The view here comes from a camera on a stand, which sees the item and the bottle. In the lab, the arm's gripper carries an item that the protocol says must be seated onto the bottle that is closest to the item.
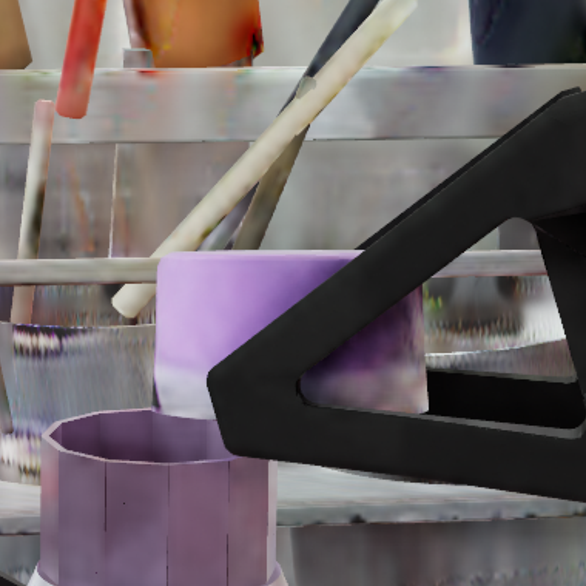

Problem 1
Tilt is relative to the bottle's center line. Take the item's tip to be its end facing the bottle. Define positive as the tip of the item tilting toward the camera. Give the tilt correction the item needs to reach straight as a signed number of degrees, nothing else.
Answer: -9
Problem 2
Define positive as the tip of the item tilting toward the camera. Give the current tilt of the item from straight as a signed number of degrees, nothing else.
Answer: 9
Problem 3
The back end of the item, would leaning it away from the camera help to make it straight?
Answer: No
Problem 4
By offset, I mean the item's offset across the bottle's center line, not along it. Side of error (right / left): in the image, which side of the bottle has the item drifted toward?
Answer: Right
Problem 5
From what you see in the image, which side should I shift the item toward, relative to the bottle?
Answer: The left
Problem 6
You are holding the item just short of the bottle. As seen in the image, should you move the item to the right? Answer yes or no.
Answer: No
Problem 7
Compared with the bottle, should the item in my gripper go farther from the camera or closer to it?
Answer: It should go farther from the camera.
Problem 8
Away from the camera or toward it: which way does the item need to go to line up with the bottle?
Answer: away
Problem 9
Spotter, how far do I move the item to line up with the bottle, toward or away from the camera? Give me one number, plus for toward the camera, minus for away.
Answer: -6.9 mm
